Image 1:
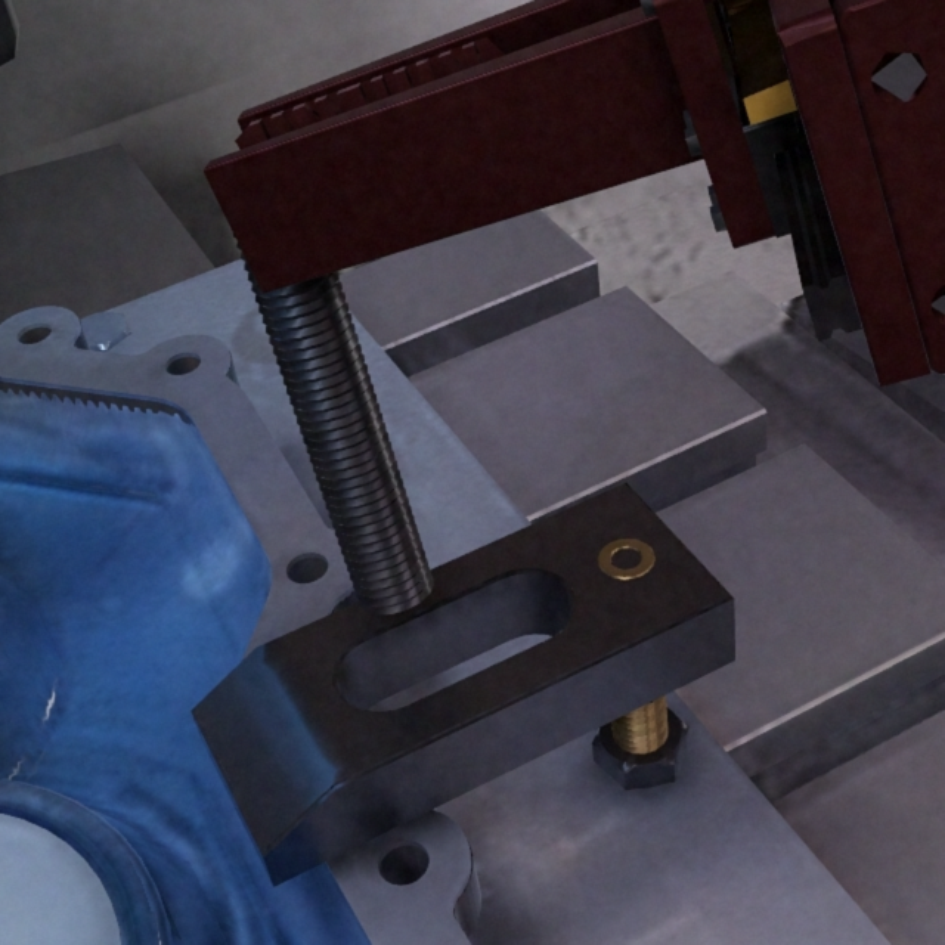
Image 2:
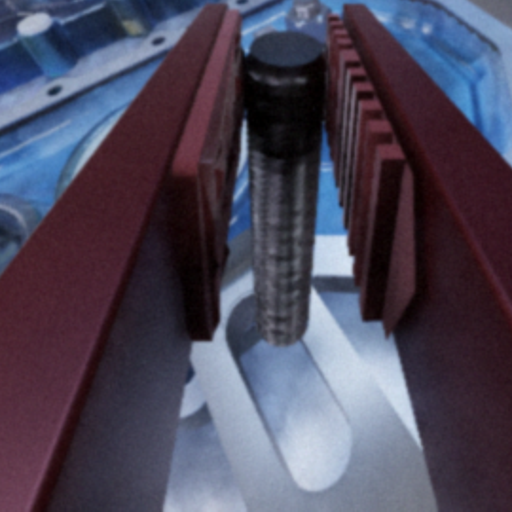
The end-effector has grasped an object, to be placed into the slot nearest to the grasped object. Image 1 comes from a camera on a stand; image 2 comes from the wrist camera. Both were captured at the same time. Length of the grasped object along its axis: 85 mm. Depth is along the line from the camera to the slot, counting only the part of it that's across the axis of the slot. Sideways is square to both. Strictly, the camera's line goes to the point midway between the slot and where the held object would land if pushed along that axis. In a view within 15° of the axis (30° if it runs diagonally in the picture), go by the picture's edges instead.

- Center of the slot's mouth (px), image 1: (457, 636)
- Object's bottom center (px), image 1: (395, 590)
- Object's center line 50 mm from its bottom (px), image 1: (320, 359)
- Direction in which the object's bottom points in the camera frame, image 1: [0.24, 0.84, 0.49]
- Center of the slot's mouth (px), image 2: (282, 377)
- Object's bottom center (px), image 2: (282, 317)
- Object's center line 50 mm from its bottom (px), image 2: (283, 189)
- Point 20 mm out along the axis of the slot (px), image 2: (267, 351)
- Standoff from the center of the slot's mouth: 11.2 mm
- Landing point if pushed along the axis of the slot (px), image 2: (289, 332)
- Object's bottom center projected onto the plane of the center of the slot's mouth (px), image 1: (405, 630)

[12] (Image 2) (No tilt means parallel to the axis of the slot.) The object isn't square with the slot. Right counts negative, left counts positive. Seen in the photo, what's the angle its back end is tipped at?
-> -13.2°

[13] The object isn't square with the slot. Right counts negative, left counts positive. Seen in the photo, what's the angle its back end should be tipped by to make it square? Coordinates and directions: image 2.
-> 13.2°

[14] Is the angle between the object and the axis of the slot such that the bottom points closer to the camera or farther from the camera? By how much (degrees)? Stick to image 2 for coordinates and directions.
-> Closer, 1.2°

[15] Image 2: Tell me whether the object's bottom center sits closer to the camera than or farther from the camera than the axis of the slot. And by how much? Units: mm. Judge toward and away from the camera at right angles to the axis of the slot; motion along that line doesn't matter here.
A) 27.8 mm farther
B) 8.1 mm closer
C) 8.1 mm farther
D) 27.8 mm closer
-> C

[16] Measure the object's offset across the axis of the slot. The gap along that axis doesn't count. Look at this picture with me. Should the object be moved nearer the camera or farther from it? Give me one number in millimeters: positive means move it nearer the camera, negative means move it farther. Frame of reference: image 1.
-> +4.6 mm
